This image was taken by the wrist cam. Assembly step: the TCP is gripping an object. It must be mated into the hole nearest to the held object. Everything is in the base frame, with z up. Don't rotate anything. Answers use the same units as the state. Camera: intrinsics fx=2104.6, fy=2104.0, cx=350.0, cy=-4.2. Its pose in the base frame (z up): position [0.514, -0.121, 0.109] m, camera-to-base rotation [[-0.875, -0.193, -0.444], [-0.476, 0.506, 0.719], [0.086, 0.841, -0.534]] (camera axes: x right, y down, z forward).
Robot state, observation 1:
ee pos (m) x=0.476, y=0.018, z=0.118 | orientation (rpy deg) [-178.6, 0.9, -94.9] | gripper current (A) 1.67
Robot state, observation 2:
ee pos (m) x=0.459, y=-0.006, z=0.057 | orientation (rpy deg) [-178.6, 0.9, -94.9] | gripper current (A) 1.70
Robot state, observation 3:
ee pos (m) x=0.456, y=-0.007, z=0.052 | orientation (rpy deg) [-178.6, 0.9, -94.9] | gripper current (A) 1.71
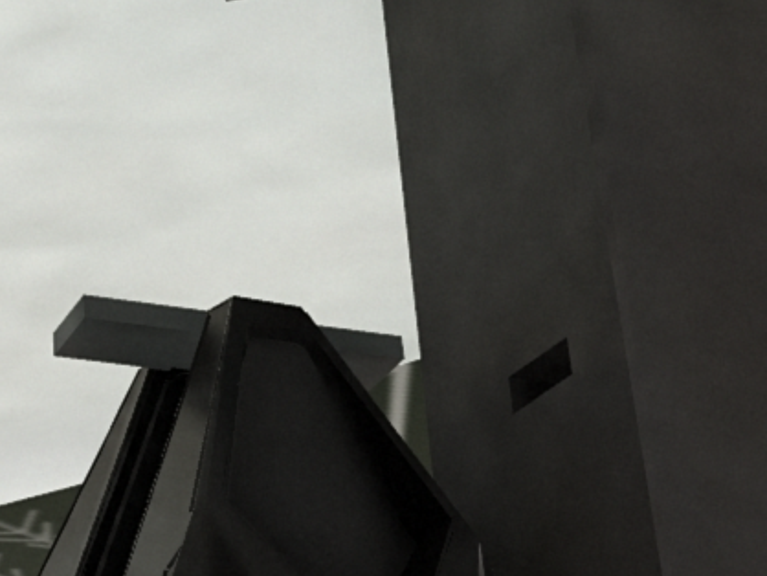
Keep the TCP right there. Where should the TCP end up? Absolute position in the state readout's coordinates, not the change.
x=0.456, y=-0.007, z=0.052

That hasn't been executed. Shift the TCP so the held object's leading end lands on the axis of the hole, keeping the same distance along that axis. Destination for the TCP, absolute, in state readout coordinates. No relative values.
x=0.456, y=-0.017, z=0.056

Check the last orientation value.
[-178.6, 0.9, -94.9]
